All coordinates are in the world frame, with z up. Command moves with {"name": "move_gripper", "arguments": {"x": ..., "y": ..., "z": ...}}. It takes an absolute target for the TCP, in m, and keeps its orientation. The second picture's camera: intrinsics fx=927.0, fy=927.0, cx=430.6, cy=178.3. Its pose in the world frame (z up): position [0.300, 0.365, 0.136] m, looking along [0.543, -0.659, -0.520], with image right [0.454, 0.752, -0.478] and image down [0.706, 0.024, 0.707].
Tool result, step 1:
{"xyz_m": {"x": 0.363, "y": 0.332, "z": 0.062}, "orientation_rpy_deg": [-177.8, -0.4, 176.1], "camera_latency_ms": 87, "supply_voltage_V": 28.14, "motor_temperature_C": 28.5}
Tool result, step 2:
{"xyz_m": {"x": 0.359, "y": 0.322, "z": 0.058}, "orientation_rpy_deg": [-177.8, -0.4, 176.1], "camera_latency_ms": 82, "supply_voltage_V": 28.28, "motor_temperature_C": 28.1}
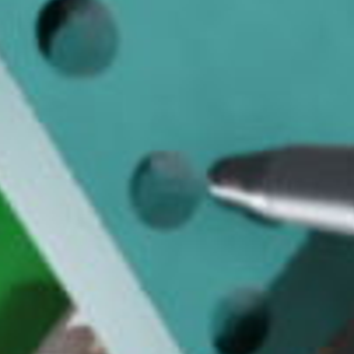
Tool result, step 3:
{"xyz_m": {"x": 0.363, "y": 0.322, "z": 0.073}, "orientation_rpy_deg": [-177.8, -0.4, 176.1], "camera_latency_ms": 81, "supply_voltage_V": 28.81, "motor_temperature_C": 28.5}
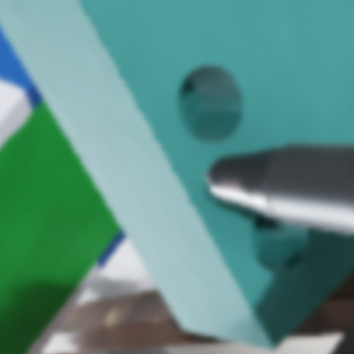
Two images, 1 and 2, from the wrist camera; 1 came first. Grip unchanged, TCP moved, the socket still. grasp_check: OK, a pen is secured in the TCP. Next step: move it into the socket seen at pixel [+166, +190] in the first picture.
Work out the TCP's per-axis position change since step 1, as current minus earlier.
{"x": 0.000, "y": -0.010, "z": 0.011}
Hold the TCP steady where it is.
{"name": "move_gripper", "arguments": {"x": 0.363, "y": 0.322, "z": 0.073}}
